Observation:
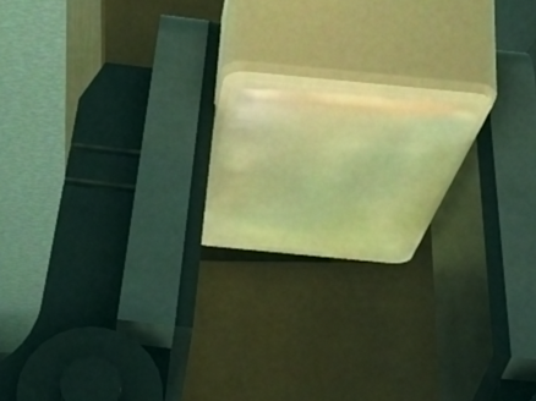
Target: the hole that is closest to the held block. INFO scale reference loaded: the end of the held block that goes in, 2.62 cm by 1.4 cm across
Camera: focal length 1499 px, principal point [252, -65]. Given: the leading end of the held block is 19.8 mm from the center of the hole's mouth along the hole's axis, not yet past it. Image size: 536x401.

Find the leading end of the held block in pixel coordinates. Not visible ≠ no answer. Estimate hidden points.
[299, 205]
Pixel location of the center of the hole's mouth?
[279, 200]
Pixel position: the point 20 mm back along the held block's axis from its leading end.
[323, 128]
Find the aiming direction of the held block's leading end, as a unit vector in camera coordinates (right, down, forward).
[-0.10, 0.57, 0.82]
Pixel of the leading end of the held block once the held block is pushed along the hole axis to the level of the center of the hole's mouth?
[260, 252]
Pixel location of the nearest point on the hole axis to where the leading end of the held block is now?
[319, 149]
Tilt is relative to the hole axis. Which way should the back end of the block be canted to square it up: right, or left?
It should be canted right.
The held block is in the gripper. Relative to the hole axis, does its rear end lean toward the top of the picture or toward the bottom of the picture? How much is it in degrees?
6 degrees up
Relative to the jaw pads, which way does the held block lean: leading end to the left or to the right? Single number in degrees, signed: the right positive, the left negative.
0
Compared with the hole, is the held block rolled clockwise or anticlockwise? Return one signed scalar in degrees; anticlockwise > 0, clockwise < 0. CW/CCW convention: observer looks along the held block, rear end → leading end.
-8
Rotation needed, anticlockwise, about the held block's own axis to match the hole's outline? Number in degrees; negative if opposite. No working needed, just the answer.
8
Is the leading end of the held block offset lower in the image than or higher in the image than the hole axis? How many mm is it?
7 mm lower
